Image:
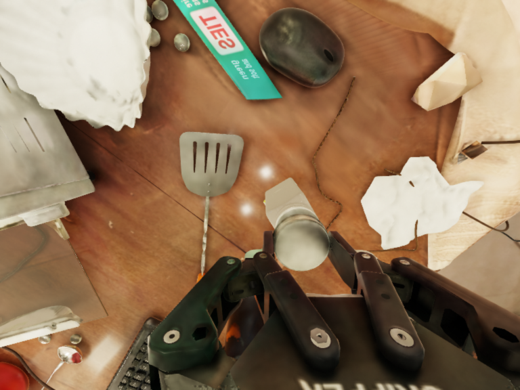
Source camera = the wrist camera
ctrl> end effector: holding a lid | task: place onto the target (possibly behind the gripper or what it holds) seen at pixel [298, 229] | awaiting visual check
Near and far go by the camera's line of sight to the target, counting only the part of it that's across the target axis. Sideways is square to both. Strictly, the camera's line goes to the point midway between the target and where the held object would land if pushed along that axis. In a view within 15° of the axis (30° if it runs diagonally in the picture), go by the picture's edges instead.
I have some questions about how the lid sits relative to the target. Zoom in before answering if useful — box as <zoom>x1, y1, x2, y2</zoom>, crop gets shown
<zoom>260, 180, 370, 290</zoom>
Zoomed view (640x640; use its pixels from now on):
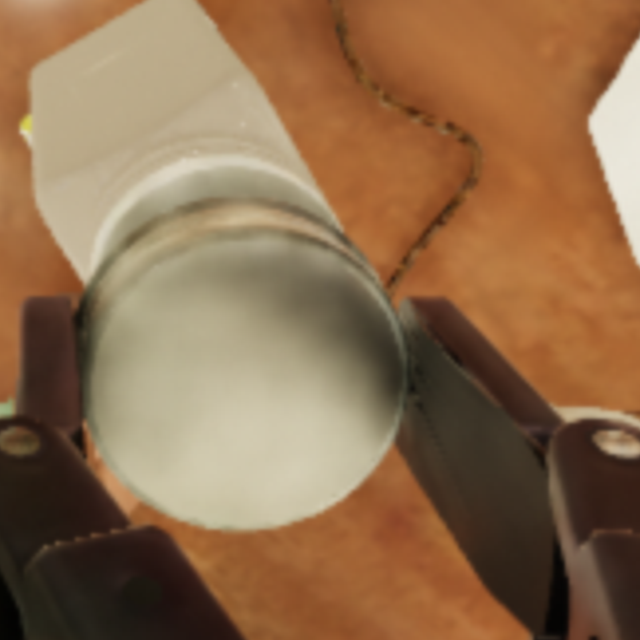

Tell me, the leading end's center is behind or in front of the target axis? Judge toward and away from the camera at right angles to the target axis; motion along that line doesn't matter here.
Behind

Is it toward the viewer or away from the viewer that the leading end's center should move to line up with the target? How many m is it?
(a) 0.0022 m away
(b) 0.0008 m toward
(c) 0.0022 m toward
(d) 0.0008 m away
c

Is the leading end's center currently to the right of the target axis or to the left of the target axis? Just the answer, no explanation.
Left

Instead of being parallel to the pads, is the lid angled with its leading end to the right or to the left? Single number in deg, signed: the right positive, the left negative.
0.2

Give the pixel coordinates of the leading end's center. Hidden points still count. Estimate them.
(230, 348)

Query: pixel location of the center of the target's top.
(222, 290)

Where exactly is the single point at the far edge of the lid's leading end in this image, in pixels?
(285, 482)

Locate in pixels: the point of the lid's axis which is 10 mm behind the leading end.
(244, 382)

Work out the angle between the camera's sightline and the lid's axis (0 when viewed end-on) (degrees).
27.3

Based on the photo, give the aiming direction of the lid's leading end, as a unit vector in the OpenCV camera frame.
[0.01, -0.22, 0.98]

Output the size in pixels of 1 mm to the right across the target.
6.8

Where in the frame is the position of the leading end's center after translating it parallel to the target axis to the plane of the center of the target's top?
(214, 307)

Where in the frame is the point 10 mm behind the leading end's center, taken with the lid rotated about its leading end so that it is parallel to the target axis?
(245, 385)
